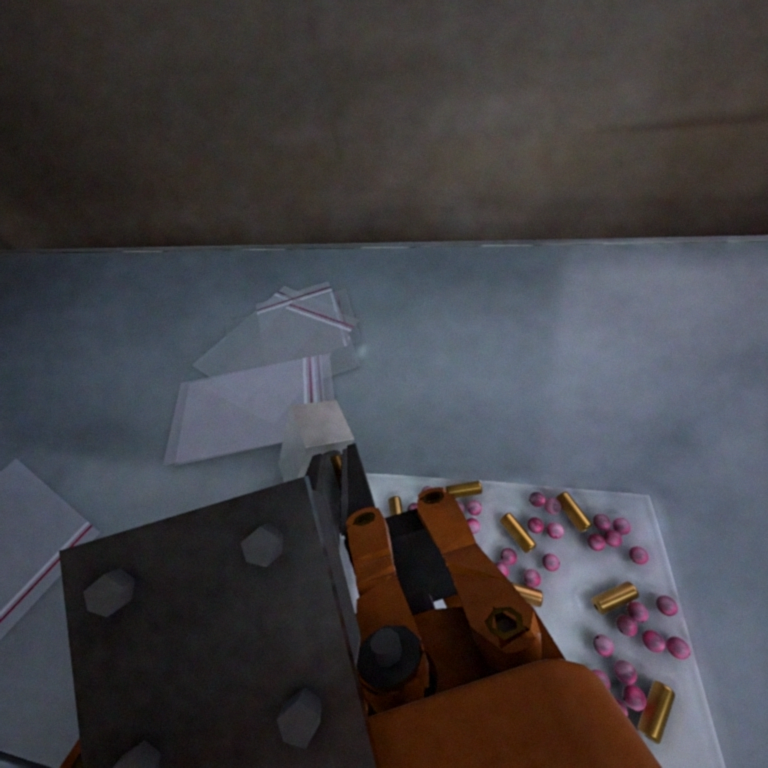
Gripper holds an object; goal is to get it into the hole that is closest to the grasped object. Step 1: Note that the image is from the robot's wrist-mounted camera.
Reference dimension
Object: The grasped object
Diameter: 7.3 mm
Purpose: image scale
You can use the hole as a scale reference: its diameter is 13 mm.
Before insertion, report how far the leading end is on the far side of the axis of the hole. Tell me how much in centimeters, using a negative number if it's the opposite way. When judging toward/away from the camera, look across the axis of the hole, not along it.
-0.80

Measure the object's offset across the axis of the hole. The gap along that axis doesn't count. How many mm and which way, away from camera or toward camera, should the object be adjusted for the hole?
8.0 mm away from the camera.

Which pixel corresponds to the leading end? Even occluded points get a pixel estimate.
(334, 458)

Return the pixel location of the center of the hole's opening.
(329, 458)

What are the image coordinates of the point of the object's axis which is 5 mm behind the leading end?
(337, 467)

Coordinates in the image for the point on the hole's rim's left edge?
(317, 463)

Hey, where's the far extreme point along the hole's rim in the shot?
(331, 463)

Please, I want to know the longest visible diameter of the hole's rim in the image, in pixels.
26 px

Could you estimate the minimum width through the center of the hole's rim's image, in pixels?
13 px

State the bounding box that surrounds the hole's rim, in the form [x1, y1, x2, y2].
[316, 450, 341, 465]

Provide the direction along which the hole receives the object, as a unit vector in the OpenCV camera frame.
[-0.41, -0.70, 0.59]

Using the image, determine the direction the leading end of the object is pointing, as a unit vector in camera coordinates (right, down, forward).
[-0.40, -0.71, 0.58]

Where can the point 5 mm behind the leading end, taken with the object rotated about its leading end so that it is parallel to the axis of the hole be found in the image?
(337, 467)

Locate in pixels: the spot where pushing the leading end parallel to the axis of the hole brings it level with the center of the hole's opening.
(330, 448)

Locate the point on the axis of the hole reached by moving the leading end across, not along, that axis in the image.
(333, 467)
